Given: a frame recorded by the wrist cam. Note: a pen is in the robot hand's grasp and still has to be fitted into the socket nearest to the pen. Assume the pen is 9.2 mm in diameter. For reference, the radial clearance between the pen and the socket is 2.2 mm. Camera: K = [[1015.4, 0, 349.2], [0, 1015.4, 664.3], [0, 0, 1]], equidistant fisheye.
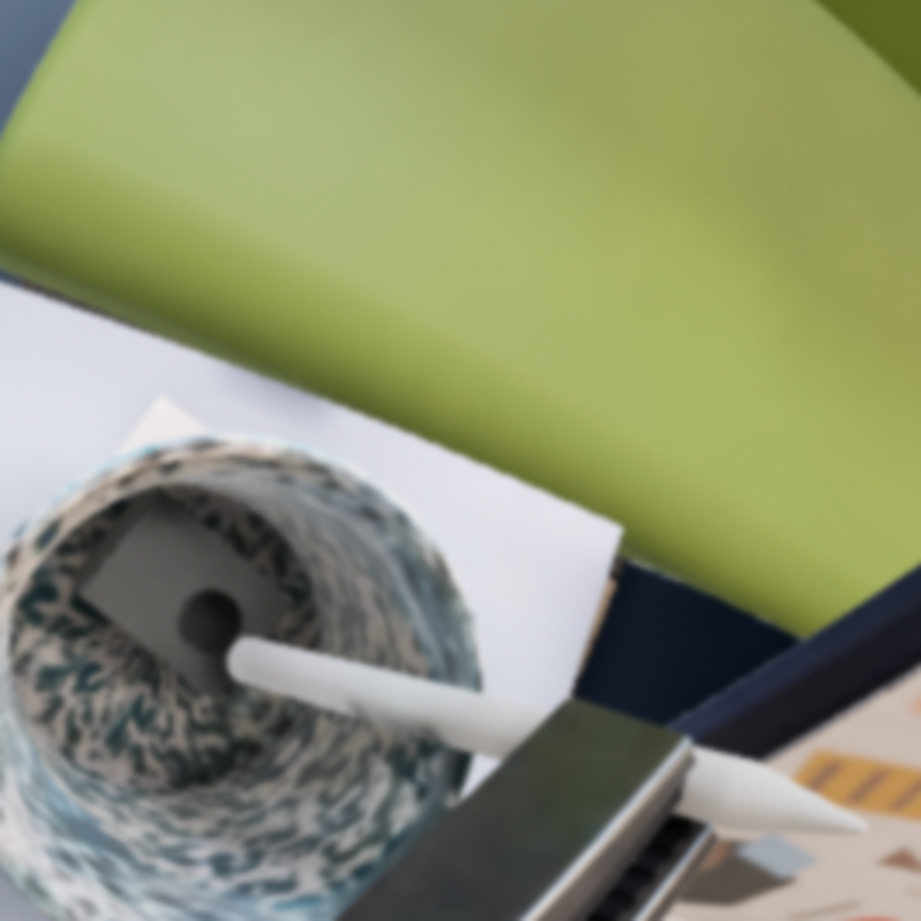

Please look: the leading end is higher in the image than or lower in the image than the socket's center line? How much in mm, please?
lower, 6.6 mm
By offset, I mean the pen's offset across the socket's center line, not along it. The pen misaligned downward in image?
Yes
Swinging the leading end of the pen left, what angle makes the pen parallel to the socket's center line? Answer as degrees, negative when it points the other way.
-22
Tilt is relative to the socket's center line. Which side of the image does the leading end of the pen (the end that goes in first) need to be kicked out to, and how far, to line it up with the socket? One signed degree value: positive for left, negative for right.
-22°
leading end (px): (240, 657)
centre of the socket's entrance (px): (210, 622)
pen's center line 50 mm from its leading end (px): (408, 704)
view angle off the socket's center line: 13 degrees
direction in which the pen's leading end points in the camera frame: [-0.64, -0.16, 0.75]
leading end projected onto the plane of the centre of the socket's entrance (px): (234, 651)
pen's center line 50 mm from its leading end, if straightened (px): (305, 714)
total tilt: 22 degrees
